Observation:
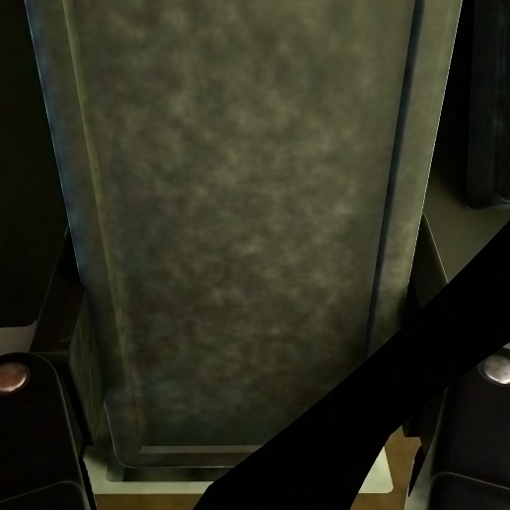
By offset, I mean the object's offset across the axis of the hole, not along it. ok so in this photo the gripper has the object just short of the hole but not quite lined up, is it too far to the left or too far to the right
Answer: too far to the right
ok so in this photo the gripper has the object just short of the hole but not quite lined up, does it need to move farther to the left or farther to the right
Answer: farther to the left
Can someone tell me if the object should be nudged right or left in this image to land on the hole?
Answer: It should be nudged left.
